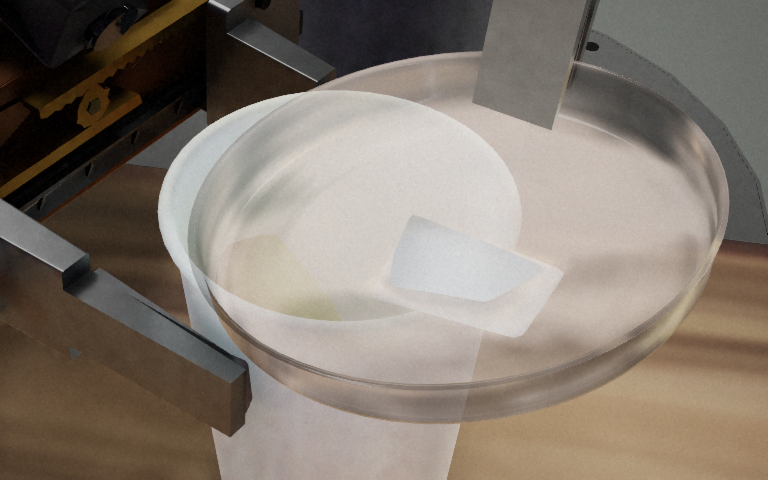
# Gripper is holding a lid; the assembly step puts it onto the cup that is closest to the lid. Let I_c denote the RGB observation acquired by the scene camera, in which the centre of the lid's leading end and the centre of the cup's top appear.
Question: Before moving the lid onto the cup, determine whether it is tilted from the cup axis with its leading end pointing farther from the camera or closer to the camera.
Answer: Closer
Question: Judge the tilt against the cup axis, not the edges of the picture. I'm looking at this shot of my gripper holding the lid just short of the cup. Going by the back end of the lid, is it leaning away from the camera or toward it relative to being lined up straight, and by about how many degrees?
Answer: Away from the camera, 3°
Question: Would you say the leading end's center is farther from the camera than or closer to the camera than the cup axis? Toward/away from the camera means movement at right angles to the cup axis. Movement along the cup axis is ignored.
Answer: Closer
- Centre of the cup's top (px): (341, 197)
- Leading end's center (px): (458, 246)
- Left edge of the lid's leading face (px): (216, 261)
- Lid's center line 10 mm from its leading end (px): (453, 201)
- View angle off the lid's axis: 50°
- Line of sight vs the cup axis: 49°
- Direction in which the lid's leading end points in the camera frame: [0.12, 0.77, 0.63]
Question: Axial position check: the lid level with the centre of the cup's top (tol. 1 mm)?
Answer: No
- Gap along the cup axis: 14.1 mm
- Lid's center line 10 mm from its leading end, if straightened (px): (463, 204)
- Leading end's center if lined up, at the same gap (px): (342, 141)
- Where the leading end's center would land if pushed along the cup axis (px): (452, 303)
